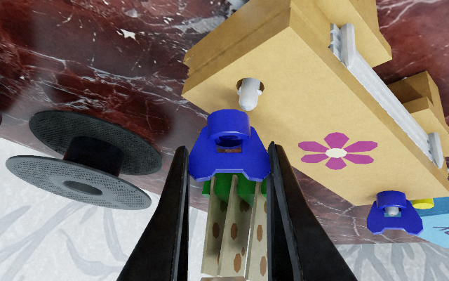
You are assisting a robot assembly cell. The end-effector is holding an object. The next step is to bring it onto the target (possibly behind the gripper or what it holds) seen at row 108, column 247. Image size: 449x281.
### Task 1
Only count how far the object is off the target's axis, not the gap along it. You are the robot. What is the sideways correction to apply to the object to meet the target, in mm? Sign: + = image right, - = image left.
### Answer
+8.4 mm
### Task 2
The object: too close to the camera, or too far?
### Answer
Too far
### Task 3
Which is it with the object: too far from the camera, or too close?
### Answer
Too far from the camera, 3.8 mm.
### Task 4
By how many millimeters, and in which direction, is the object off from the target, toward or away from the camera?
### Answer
3.8 mm away from the camera
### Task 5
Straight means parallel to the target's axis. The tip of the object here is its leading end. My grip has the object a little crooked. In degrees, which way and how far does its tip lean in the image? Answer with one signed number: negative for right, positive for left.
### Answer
10°
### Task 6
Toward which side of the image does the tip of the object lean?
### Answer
Left
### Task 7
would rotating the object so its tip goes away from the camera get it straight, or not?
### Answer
yes
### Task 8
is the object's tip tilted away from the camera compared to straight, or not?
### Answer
no
